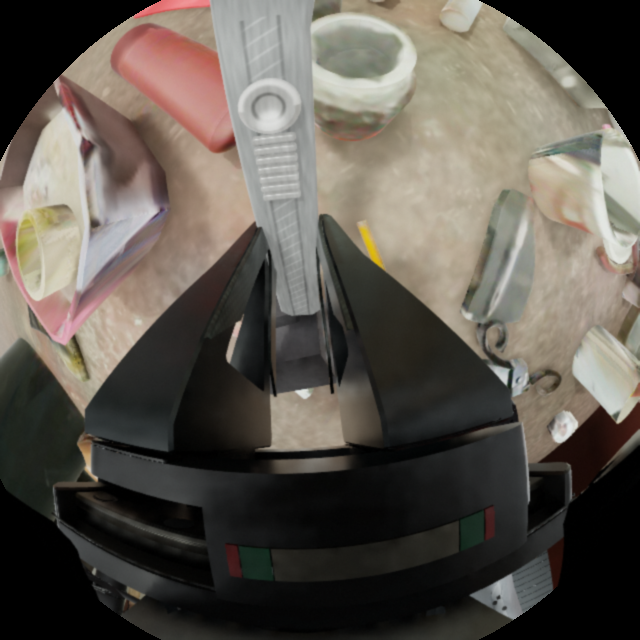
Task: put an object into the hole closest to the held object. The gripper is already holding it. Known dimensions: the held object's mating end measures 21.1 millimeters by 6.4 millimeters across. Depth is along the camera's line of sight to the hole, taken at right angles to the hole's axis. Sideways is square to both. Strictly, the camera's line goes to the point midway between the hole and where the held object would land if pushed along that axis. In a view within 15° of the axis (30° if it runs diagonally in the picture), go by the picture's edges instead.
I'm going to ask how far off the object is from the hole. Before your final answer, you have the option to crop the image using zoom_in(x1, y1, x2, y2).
zoom_in(170, 170, 400, 400)
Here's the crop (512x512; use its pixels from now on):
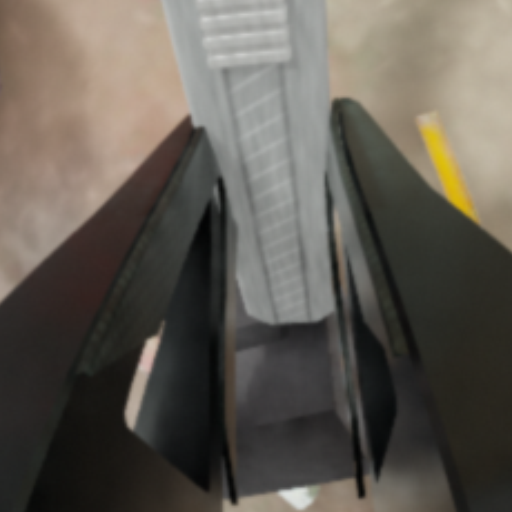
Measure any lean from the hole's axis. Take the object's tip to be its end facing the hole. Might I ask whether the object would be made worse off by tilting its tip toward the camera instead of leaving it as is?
No
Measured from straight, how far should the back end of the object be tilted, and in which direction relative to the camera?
14°, away from the camera
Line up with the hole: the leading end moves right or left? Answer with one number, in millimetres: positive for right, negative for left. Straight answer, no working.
-13
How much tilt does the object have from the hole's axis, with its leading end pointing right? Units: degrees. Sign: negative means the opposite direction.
-10
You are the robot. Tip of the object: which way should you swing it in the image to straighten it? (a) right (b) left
a
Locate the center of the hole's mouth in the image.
[247, 337]
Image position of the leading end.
[293, 313]
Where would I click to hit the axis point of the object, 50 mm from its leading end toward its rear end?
[270, 156]
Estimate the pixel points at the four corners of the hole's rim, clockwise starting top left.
[208, 335], [288, 314], [289, 338], [207, 359]
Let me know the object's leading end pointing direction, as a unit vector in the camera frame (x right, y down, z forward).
[0.02, 0.49, 0.87]
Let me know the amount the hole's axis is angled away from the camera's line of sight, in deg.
44 degrees
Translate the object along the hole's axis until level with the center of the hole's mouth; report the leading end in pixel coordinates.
[298, 321]
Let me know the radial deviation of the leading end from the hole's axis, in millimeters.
14 mm
